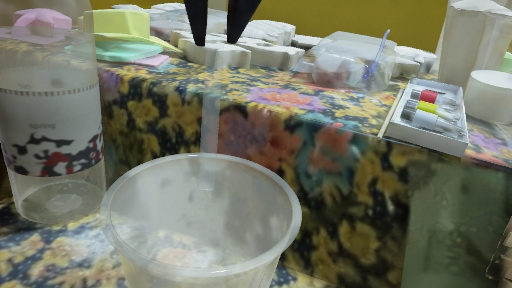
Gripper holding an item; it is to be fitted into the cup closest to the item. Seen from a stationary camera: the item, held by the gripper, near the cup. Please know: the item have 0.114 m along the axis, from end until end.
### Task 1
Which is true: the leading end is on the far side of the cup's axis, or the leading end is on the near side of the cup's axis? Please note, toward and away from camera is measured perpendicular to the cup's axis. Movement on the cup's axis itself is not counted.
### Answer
Far side
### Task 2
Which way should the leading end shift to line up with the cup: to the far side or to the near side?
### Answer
Near side
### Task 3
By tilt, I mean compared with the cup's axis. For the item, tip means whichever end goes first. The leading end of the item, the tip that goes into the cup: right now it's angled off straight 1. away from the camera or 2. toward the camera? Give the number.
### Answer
2
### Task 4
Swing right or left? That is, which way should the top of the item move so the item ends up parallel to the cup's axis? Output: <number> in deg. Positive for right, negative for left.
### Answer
0
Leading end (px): (206, 190)
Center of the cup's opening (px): (205, 198)
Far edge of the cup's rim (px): (208, 155)
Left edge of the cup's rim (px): (112, 195)
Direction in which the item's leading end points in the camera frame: [-0.08, 0.97, 0.21]
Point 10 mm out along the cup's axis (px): (206, 178)
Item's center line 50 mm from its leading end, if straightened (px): (212, 77)
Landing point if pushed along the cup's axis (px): (206, 193)
